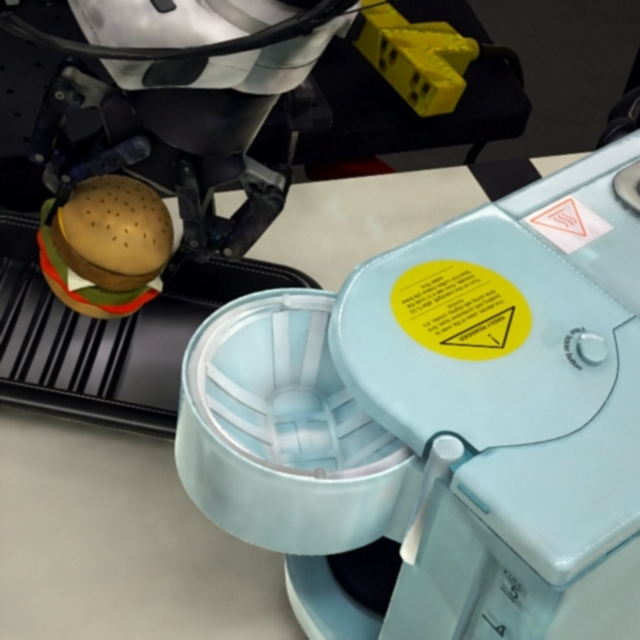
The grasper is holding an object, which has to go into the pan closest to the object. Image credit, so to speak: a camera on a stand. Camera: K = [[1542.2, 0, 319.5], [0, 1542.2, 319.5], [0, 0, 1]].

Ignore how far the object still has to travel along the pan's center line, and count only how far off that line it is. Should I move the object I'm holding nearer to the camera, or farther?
I should move it nearer.
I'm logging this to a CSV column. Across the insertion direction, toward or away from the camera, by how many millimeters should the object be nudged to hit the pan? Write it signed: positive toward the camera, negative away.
18.8
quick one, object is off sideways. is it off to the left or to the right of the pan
to the left
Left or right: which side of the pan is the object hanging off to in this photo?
left
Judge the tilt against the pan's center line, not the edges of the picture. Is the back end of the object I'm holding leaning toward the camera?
Yes.
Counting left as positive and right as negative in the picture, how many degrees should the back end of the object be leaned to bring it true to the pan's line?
17°
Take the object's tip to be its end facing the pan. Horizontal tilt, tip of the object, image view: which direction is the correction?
Right
